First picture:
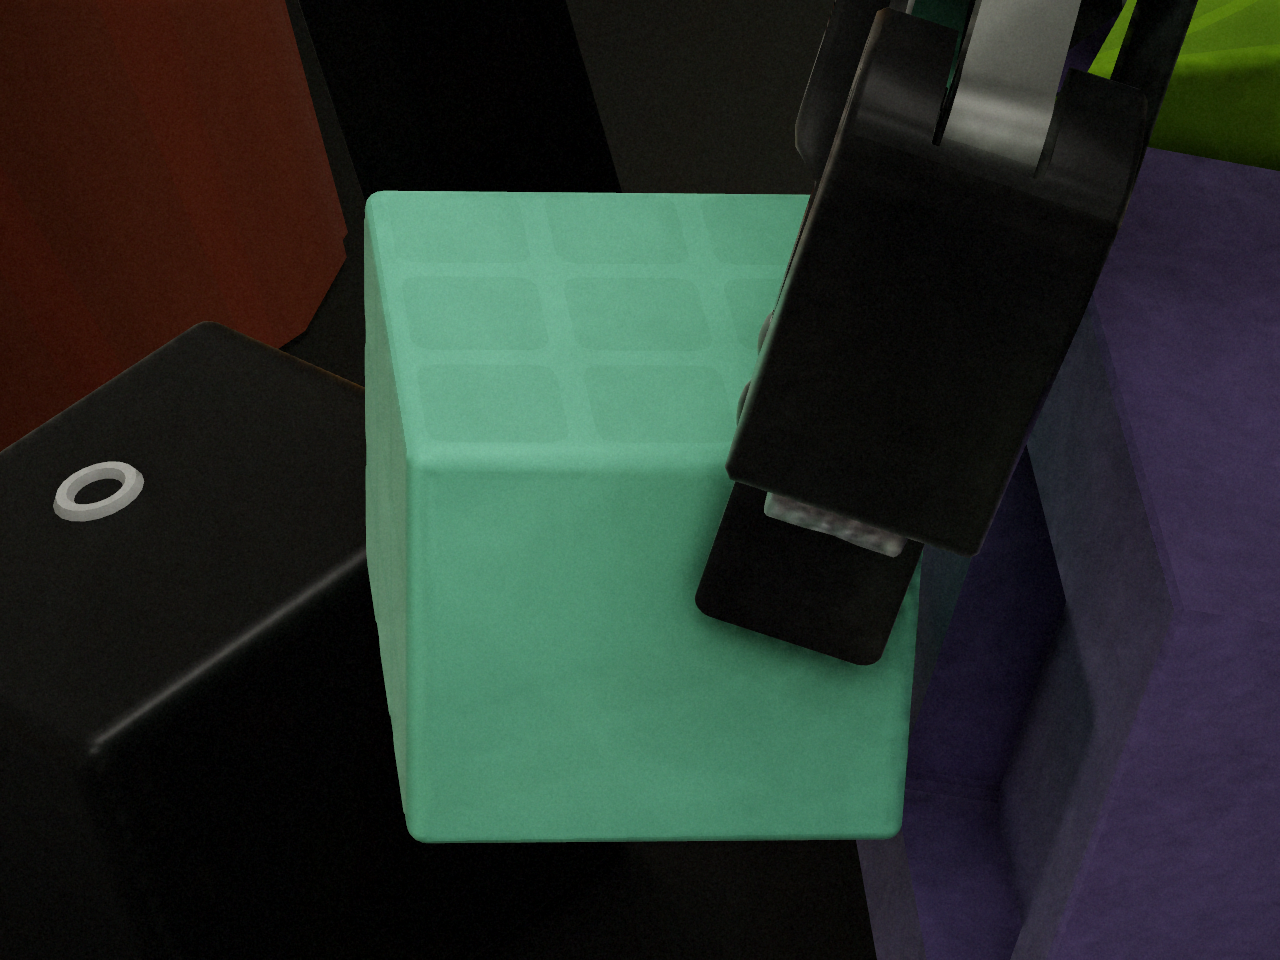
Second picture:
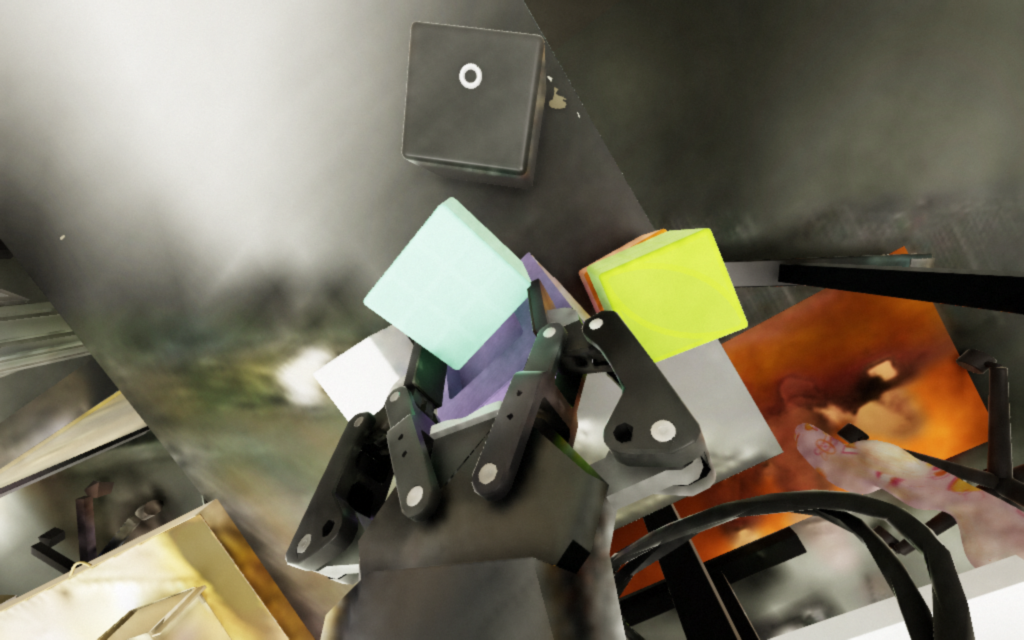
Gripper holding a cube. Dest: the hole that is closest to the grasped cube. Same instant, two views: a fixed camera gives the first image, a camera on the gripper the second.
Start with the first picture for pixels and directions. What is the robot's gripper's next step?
Swing the cube's back end 12° toward the top of the picture and 4° toward the viewer, pivoting on its leading end. Move the cube 26.5 mm toward the bottom of the picture and 12.2 mm toward the viewer. Then slide it straight in.

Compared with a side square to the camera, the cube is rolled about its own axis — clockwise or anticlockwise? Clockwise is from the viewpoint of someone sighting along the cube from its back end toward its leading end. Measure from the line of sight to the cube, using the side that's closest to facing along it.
clockwise

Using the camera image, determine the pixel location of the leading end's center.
x=874, y=511

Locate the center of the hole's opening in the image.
x=988, y=756

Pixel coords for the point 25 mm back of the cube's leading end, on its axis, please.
x=666, y=522

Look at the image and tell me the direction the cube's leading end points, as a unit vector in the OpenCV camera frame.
[0.99, -0.05, 0.12]

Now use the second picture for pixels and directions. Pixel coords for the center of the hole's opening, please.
x=478, y=341

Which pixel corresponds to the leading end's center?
x=494, y=313

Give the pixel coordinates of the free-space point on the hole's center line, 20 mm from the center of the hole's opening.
x=455, y=324

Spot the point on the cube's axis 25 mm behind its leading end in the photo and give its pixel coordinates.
x=459, y=285

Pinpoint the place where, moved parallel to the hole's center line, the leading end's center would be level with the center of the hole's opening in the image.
x=511, y=327

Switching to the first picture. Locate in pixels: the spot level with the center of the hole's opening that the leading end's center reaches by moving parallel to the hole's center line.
x=996, y=531

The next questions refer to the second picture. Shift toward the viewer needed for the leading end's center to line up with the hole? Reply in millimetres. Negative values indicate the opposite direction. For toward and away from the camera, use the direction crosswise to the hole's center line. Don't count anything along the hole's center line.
-22.2

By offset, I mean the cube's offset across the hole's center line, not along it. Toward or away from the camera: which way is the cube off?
Toward the camera

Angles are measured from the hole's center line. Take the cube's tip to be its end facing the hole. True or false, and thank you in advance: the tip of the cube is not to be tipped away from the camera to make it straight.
False

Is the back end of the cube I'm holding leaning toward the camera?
No.
